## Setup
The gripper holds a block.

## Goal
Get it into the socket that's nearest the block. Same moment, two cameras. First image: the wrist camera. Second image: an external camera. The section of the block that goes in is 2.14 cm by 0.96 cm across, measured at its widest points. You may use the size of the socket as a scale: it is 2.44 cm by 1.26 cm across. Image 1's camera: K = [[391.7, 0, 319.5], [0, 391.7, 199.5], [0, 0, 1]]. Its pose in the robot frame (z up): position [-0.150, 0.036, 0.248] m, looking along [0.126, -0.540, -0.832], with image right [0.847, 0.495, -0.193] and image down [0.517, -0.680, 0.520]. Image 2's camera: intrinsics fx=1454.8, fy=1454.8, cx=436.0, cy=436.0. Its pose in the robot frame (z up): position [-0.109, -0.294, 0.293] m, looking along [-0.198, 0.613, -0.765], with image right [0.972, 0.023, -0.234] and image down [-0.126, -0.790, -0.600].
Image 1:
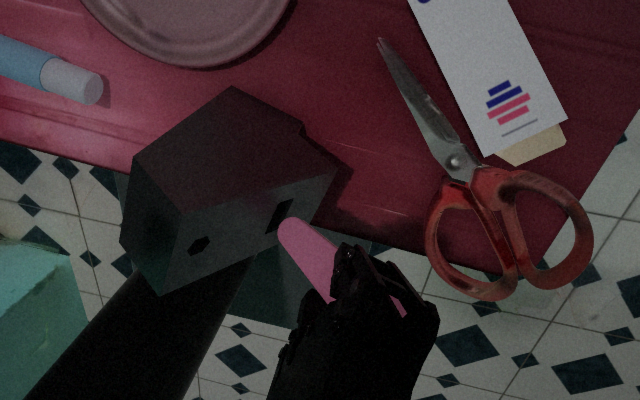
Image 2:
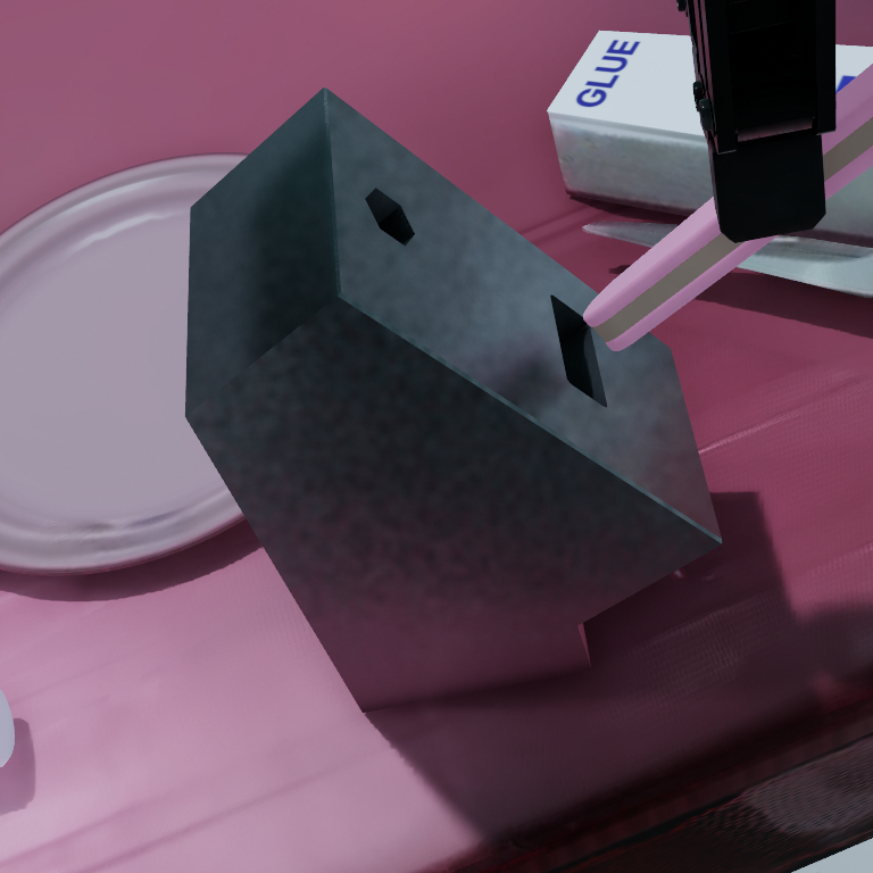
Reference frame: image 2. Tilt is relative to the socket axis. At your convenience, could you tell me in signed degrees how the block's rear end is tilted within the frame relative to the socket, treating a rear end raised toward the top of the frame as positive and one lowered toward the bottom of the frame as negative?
+4°
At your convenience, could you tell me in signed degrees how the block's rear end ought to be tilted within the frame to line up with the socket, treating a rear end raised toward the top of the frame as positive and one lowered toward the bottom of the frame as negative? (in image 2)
-4°
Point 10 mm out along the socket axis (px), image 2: (617, 323)
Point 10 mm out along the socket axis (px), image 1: (290, 228)
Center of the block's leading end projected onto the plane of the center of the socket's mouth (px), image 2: (575, 346)
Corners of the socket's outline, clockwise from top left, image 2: (549, 292), (588, 321), (608, 409), (567, 381)
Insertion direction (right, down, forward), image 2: [-0.72, 0.49, 0.49]
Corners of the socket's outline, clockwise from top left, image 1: (278, 203), (294, 197), (279, 228), (264, 234)
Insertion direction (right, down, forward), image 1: [-0.68, -0.63, 0.37]
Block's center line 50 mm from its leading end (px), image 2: (800, 171)
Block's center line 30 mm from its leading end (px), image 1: (320, 260)
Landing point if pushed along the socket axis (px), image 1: (278, 216)
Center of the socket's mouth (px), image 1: (279, 216)
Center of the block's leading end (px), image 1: (285, 223)
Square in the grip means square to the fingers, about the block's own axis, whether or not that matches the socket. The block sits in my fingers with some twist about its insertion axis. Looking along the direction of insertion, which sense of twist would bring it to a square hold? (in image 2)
Counterclockwise
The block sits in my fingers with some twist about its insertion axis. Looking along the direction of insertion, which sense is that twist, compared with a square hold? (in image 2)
Clockwise
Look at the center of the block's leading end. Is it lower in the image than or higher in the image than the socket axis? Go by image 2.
Higher
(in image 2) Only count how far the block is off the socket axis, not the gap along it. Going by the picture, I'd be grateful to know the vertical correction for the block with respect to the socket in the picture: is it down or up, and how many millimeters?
Down, 1.0 mm
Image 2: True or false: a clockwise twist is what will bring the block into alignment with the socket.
False
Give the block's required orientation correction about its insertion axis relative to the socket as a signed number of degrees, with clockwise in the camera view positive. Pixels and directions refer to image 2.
-31°
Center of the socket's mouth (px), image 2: (578, 350)
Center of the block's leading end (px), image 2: (598, 330)
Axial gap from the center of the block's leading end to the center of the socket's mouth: 5.9 mm
